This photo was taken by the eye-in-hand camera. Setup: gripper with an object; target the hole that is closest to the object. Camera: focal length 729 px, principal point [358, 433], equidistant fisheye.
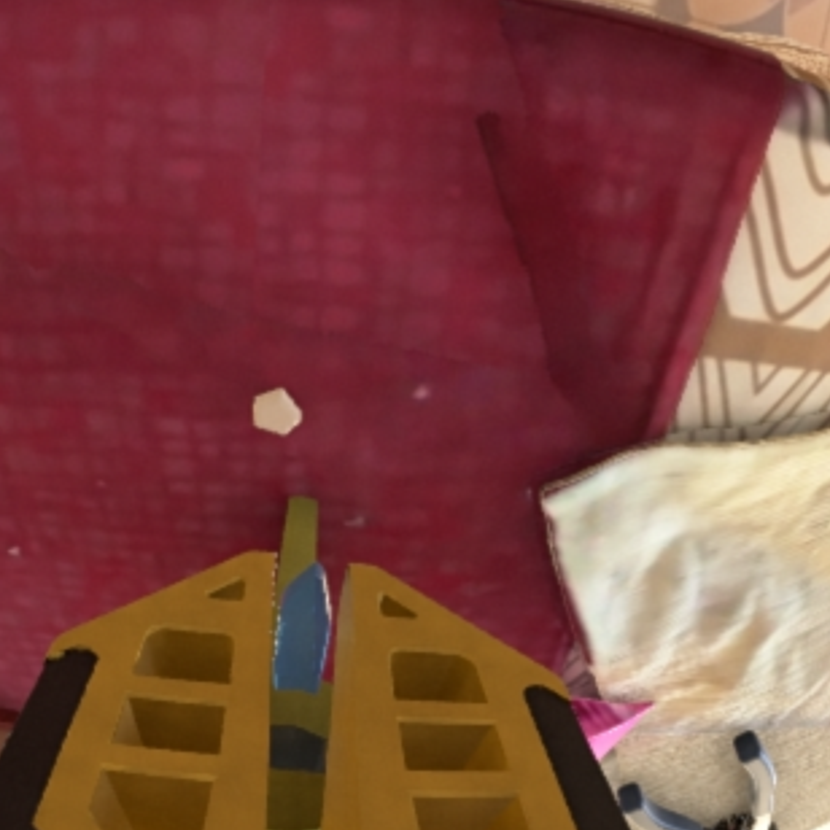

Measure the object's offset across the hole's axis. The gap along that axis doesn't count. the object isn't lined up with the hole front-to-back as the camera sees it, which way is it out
back, away from the camera
